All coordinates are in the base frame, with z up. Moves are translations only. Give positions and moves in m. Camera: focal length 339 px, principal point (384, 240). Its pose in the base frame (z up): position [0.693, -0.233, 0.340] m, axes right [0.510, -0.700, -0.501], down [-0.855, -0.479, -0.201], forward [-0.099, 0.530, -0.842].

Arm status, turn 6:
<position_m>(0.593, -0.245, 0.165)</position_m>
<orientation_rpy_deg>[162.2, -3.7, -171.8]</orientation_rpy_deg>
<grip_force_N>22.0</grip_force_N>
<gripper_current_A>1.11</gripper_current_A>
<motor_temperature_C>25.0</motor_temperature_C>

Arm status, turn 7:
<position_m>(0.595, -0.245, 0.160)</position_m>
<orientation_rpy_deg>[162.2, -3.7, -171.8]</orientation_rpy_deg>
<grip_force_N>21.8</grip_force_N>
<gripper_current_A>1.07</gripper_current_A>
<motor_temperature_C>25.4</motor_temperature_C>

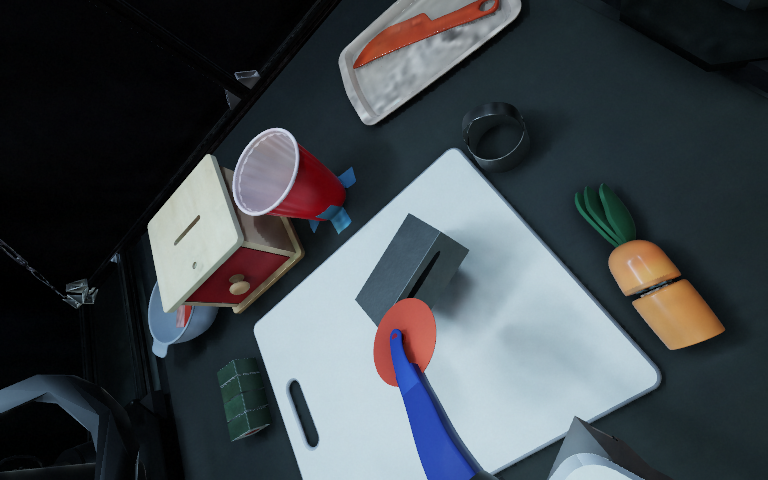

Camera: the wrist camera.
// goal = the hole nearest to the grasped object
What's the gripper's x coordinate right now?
0.595
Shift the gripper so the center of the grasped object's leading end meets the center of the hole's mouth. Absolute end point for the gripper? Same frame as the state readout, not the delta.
(0.624, -0.247, 0.142)
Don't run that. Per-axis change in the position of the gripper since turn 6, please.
(0.002, 0.000, -0.005)
